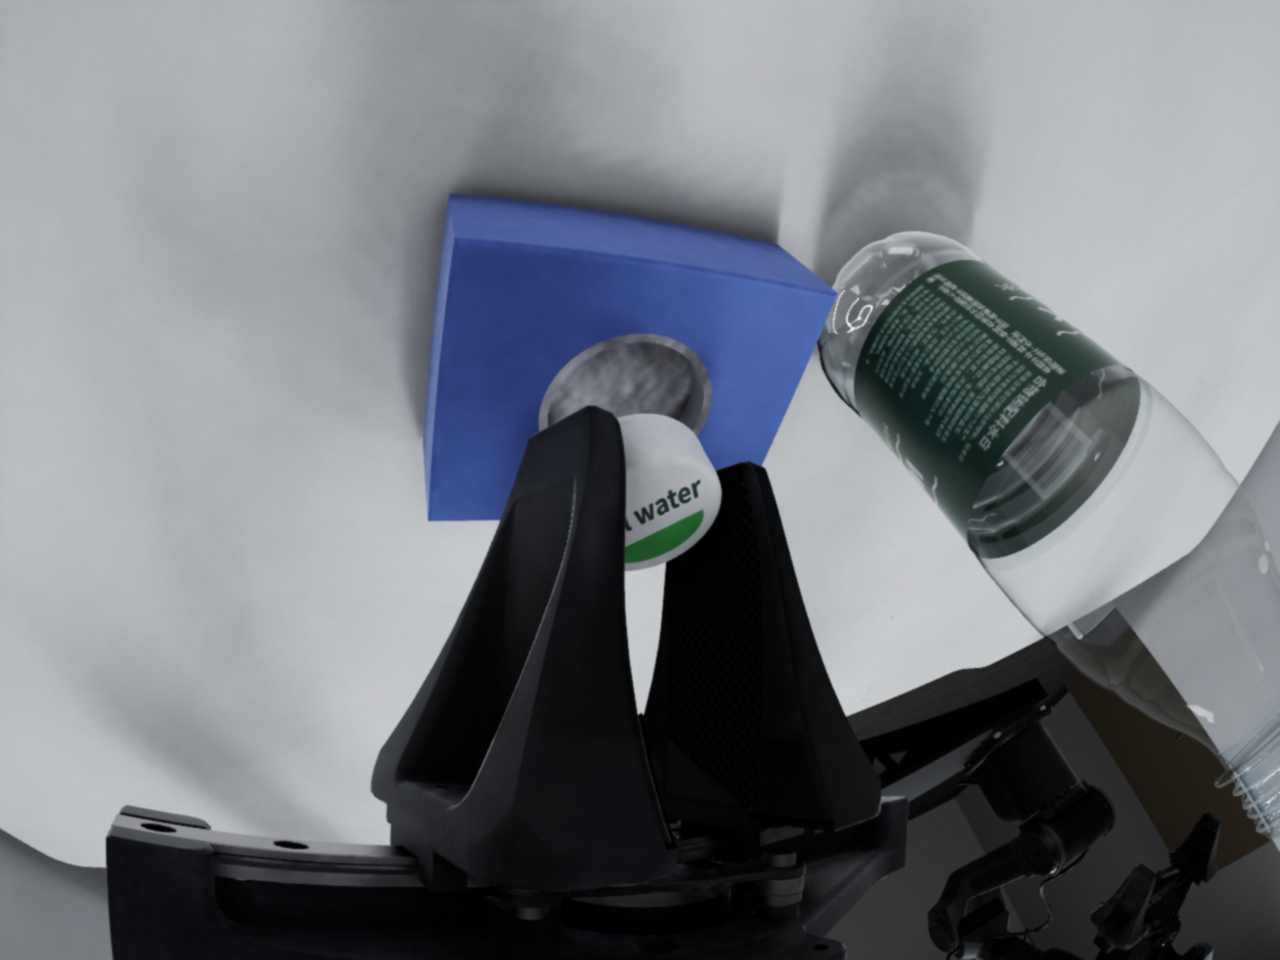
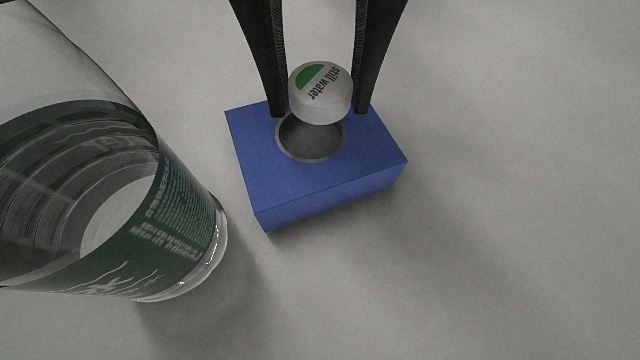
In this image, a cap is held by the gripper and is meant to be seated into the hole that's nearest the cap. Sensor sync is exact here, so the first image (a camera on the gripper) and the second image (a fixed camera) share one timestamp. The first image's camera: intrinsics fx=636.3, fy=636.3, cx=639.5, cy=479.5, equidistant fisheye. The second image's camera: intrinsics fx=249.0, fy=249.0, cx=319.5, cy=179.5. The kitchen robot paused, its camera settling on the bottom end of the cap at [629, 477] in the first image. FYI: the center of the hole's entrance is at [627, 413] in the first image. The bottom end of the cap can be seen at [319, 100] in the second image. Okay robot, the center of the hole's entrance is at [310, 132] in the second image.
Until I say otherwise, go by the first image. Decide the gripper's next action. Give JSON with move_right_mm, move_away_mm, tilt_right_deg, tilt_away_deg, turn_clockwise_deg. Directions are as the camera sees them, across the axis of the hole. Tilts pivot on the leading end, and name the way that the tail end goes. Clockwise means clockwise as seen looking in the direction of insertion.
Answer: {"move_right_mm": 5.4, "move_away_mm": 1.9, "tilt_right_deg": 0, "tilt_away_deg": 0, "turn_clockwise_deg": 0}
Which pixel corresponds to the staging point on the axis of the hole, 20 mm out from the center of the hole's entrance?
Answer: [655, 469]
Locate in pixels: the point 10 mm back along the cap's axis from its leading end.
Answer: [644, 511]
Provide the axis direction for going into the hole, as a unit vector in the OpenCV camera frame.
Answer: [-0.29, -0.65, 0.70]
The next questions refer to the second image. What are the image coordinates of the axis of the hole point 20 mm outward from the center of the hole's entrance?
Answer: [310, 106]
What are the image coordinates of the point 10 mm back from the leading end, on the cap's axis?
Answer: [320, 85]
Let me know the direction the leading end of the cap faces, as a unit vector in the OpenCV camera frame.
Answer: [-0.03, 0.47, 0.88]
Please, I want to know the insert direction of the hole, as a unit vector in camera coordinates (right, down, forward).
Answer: [-0.03, 0.47, 0.88]
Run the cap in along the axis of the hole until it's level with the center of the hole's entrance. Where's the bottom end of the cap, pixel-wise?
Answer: [318, 127]
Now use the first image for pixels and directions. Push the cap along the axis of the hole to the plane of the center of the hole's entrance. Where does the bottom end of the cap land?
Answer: [603, 417]
